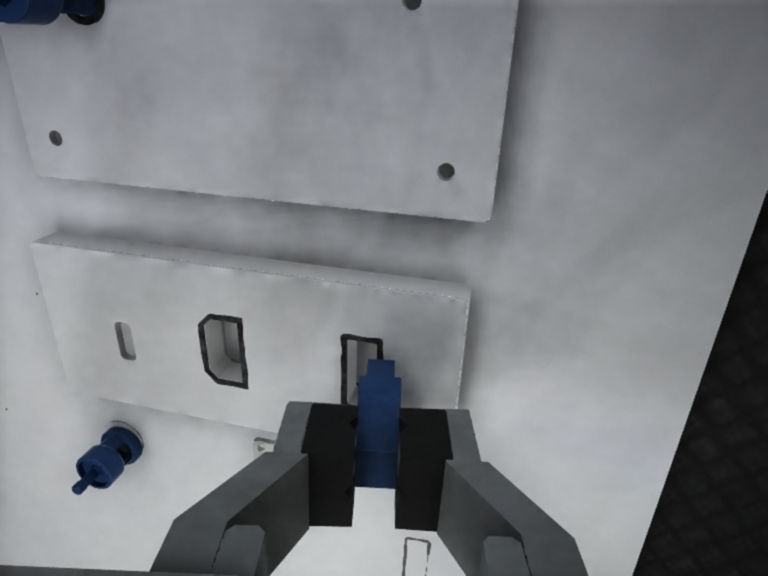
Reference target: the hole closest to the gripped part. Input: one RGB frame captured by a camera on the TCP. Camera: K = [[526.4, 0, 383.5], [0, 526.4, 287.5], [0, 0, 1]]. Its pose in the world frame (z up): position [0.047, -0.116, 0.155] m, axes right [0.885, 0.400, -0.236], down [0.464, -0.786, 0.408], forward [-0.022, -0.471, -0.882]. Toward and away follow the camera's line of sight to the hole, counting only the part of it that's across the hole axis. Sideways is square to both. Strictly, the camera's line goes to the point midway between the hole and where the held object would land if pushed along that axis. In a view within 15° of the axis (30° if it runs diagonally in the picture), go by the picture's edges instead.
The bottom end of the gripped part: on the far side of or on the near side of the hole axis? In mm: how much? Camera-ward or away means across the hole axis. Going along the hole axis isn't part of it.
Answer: 0 mm

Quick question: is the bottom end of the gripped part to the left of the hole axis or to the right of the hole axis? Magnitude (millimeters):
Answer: 6 mm right

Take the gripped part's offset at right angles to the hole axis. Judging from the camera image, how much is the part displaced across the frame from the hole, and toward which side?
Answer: 6 mm toward the right

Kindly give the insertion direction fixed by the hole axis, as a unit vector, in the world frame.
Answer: [0.00, 0.00, -1.00]

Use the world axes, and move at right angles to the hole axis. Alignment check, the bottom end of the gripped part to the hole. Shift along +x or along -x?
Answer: -x

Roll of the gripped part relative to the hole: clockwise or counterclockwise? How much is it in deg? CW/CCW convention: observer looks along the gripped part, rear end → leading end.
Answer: 0.4 deg clockwise

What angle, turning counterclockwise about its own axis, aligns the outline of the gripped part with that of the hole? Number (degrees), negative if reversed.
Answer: 0.4

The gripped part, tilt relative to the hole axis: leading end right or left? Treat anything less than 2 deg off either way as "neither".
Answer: Left

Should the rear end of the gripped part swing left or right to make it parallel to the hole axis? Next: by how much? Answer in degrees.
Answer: 11.6 deg left

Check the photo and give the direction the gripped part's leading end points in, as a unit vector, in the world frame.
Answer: [-0.20, -0.08, -0.98]

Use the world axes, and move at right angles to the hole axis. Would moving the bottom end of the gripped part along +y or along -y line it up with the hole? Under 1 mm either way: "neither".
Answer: neither

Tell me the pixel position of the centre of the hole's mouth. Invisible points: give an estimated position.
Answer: (361, 375)

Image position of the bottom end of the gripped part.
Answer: (379, 391)

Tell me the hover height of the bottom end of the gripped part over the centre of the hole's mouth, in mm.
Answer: 2

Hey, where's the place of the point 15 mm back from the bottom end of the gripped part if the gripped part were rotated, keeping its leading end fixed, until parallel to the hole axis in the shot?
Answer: (362, 432)

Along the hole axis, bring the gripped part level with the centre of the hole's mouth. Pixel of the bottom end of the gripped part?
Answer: (381, 386)
